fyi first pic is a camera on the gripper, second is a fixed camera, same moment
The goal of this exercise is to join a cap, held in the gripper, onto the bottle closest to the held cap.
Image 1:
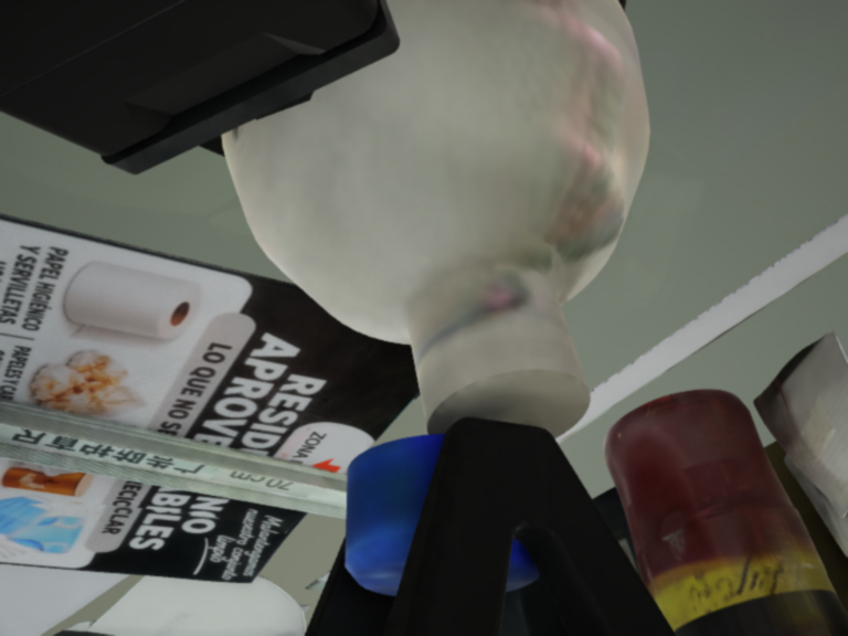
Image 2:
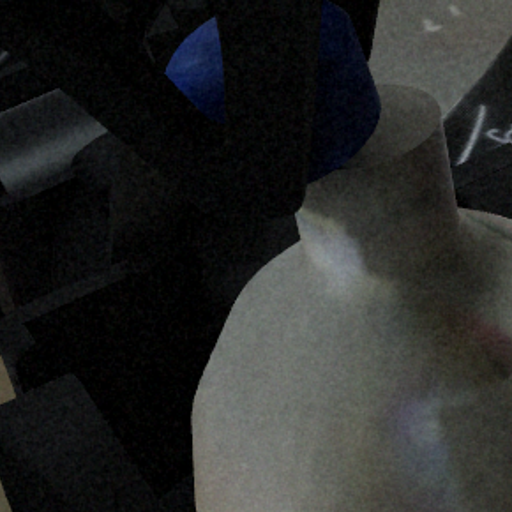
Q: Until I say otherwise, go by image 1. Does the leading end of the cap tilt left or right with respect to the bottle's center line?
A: Right
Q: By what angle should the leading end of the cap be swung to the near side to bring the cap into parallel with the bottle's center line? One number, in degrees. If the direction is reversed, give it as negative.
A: -5
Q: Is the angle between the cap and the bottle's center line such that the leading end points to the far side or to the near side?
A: Near side
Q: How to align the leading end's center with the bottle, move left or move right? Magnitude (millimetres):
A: 11 mm right
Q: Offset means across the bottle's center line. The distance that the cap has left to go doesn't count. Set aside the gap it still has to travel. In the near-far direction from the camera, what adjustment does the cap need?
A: Move it nearer the camera.
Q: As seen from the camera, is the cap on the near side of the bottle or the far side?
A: far
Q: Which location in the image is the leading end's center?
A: (444, 472)
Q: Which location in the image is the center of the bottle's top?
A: (509, 416)
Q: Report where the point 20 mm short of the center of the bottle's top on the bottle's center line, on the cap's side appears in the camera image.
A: (543, 547)
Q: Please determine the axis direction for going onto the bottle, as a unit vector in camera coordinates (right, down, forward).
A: [-0.16, -0.79, 0.60]
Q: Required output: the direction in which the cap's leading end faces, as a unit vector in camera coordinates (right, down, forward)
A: [-0.03, -0.85, 0.52]
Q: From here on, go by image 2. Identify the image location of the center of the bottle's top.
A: (358, 125)
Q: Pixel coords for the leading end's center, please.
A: (286, 132)
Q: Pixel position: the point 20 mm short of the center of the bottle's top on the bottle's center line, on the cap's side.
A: (333, 2)
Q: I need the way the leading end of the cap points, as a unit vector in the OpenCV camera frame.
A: [0.37, 0.70, 0.61]
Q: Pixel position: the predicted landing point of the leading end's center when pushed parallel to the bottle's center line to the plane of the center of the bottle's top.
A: (292, 158)
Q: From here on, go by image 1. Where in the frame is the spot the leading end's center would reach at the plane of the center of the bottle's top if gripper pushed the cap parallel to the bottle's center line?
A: (438, 445)
